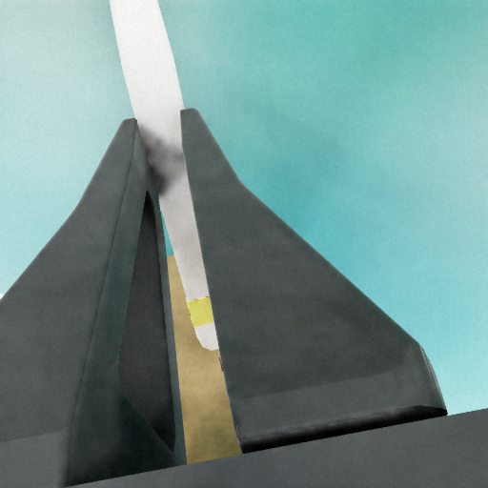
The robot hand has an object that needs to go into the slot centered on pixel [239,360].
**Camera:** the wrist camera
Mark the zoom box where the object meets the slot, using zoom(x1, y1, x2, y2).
zoom(150, 240, 310, 400)
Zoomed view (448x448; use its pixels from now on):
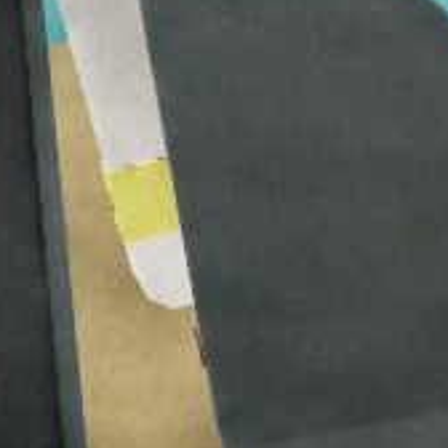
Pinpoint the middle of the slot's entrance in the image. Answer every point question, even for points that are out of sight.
(252, 336)
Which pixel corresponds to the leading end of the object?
(184, 297)
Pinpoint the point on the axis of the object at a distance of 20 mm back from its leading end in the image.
(145, 144)
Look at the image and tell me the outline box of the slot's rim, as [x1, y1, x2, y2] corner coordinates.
[192, 305, 313, 368]
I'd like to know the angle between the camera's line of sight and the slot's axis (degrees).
38.7
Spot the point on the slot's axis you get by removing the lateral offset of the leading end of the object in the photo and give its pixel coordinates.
(249, 324)
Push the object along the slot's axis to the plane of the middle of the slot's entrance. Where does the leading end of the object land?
(187, 309)
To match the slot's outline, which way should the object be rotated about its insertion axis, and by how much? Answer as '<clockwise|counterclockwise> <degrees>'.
clockwise 6.3
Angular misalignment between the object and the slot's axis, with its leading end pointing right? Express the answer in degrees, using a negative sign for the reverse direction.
-1.0
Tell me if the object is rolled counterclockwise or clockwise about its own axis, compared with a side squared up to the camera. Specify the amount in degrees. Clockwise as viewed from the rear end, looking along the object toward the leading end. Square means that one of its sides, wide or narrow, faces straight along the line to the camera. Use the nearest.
0.3 degrees counterclockwise
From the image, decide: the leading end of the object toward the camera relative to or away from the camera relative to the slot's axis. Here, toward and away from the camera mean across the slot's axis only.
Away
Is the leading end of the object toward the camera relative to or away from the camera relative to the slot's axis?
Away
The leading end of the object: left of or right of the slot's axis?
Left
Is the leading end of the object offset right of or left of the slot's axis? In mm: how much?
5.3 mm left
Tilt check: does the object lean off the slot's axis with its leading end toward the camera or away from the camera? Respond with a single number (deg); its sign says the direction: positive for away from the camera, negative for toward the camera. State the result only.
-3.4
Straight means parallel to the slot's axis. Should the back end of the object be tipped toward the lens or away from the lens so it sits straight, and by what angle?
Toward the lens, 3.4°
